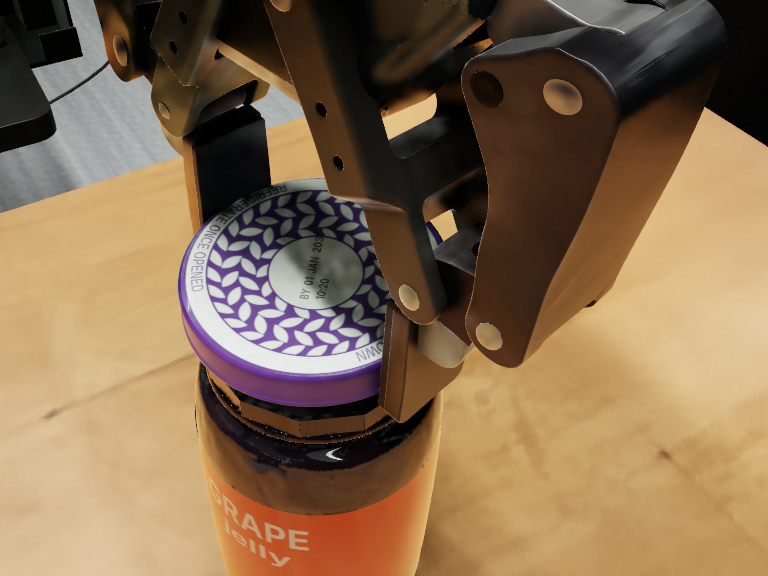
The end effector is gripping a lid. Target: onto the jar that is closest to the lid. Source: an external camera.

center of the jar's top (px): (319, 326)
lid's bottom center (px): (317, 294)
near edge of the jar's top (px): (321, 421)
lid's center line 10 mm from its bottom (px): (315, 267)
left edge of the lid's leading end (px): (182, 300)
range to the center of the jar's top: 20.8 cm
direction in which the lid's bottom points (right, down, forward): [-0.01, 0.66, 0.75]
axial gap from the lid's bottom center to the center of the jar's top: 13.2 mm
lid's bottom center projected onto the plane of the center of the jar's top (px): (318, 328)
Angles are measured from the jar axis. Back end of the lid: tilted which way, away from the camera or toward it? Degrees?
Toward the camera, 2.8°
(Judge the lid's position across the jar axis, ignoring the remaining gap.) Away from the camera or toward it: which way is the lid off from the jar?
toward
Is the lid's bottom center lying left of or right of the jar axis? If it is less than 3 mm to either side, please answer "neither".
neither
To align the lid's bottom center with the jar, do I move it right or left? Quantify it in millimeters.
right, 0.3 mm
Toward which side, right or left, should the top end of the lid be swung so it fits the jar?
right
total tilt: 3.6 deg
